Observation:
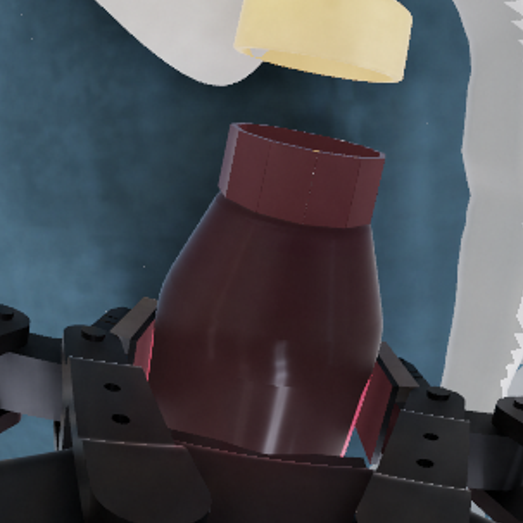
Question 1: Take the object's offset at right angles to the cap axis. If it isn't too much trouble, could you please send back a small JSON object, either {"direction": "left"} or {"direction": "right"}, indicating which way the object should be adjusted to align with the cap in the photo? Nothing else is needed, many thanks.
{"direction": "left"}
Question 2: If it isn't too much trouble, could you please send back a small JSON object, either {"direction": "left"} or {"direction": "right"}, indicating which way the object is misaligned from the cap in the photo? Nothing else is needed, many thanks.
{"direction": "right"}
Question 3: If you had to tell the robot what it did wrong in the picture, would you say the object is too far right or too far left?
I'd say it's too far right.
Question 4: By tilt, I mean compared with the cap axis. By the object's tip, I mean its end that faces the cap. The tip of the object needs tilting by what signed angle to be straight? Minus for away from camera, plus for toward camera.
-3°
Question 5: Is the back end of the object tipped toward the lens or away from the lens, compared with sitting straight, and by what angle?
Away from the lens, 3°
